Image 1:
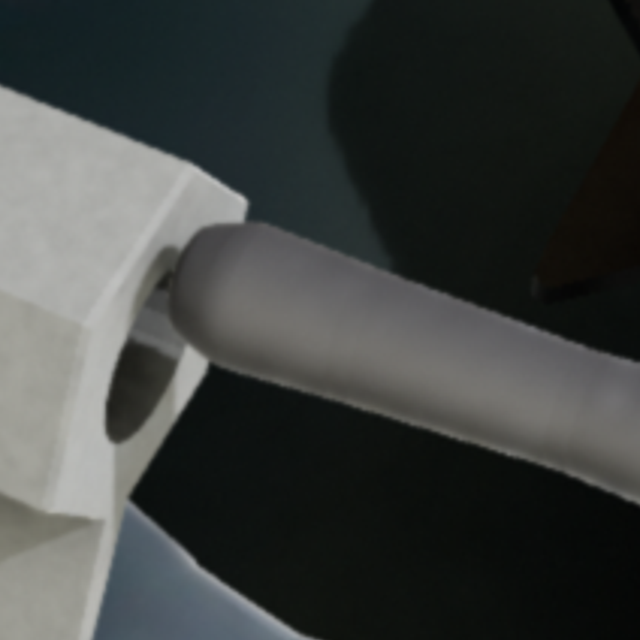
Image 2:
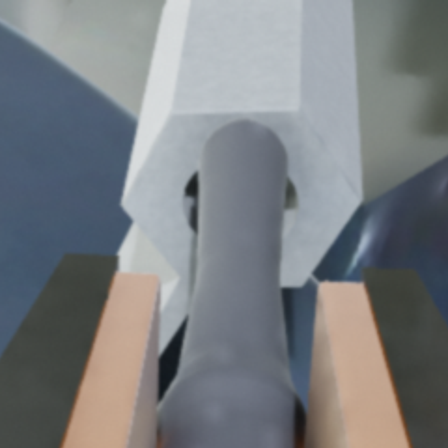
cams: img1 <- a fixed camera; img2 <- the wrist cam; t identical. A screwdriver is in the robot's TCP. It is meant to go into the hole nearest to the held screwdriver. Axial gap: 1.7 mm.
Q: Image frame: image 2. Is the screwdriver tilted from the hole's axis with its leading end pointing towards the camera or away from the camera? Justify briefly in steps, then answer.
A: If it were straight, the screwdriver would be seen about 31° from end-on
It's seen about 26° from end-on
Its tail end leans 31 - 26 = 5° towards the camera, so its leading end points away from the camera
Answer: away

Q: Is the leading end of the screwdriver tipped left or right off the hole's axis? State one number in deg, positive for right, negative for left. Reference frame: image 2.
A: -1

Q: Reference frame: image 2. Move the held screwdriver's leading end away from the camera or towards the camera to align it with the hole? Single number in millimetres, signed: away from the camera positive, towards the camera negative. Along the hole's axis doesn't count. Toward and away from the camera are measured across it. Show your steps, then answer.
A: Image 2: leading end at [244, 144], hole at [240, 205]
Image 1: leading end at [177, 273], hole at [153, 351]
Let g be the gap along the axis, d the offset away from image 2's camera, and s the offset to the right in image 2
s ≈ -0.1 mm
In image 2 it looks -6.5 mm out along the axis: 0.55 g + 0.83 d = -6.5
In image 1 it looks -0.5 mm out along the axis: 0.96 g + 0.24 d + 0.17 s = -0.5
Solving: g = 1.7 mm, d = -9.0 mm
Answer: +9.0
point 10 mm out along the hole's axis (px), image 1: [290, 410]
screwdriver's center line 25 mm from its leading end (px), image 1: [551, 401]
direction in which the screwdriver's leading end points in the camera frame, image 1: [-0.89, -0.32, 0.32]
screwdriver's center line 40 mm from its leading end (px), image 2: [234, 369]
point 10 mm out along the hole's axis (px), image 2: [236, 257]
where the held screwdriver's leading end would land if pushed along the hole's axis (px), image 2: [245, 135]
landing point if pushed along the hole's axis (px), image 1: [154, 263]

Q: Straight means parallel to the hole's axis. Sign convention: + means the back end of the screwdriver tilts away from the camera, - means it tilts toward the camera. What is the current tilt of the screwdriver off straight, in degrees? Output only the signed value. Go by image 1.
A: -3
